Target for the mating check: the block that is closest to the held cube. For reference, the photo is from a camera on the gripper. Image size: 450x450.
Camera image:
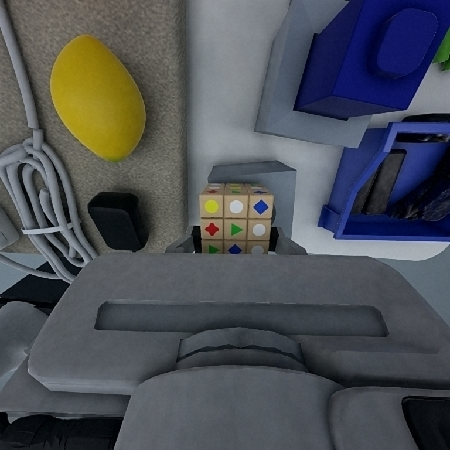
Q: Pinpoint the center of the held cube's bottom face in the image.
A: [233, 209]

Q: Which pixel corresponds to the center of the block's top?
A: [252, 215]

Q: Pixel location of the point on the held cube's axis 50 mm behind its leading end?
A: [235, 226]

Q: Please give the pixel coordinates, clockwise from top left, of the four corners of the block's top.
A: [207, 177], [297, 170], [290, 246], [216, 251]

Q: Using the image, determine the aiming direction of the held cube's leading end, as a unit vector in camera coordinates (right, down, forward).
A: [0.02, -0.36, 0.93]

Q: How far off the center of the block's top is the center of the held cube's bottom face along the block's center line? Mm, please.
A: Unclear from this far: probably 1 to 23 mm. A closer look would settle it.

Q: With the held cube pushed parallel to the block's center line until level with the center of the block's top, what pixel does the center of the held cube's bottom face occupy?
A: [233, 208]

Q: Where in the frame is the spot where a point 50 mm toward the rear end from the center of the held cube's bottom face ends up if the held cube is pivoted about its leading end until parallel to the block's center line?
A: [235, 231]

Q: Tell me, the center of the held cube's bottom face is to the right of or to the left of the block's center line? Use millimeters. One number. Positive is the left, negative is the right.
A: 19.1

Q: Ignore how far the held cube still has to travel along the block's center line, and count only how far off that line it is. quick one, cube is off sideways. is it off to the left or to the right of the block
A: to the left

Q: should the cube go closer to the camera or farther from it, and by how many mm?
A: farther from the camera, 12.8 mm

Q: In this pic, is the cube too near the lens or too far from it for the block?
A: Too near

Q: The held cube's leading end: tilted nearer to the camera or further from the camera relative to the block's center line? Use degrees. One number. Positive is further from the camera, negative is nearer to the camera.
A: 5.4

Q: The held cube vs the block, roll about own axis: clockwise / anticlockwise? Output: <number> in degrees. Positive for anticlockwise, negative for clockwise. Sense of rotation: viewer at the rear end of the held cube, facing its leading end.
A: -5.0
